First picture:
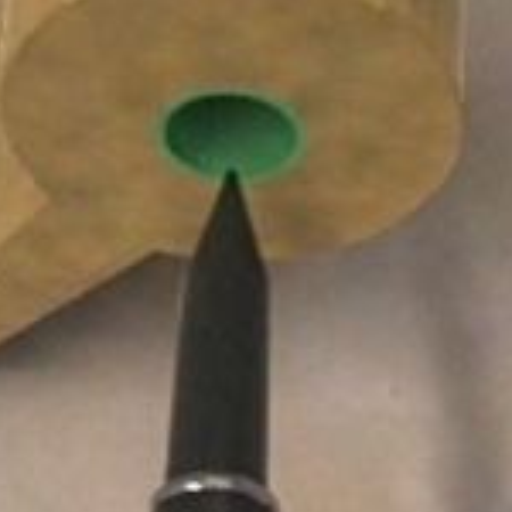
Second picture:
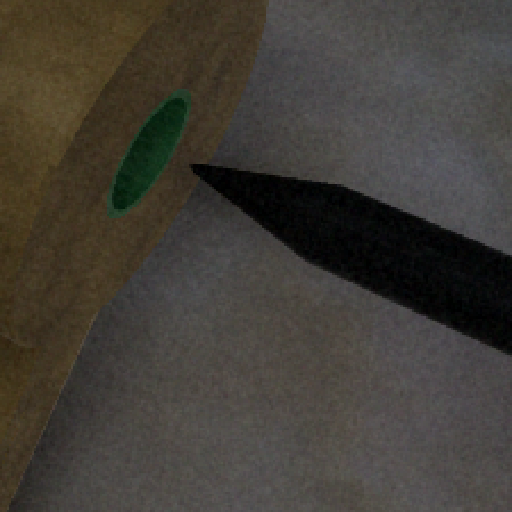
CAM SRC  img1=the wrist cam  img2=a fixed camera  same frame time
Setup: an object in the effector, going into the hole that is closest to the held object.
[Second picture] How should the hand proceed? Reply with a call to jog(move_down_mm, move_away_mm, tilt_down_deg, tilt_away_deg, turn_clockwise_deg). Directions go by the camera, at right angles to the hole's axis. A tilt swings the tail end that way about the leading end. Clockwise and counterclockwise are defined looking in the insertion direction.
jog(1.0, 1.2, 6, 11, 0)
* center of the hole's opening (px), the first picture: (230, 137)
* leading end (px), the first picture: (232, 167)
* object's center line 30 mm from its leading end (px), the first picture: (219, 412)
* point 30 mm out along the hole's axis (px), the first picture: (215, 411)
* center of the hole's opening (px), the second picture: (149, 154)
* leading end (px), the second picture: (189, 165)
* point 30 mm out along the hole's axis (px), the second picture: (401, 300)
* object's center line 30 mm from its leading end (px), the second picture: (451, 280)
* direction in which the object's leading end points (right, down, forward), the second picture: [-0.88, -0.36, 0.31]
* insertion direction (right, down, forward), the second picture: [-0.86, -0.49, 0.14]
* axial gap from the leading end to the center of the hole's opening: 4.6 mm
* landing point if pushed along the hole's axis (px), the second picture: (151, 143)
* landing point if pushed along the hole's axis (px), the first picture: (234, 127)
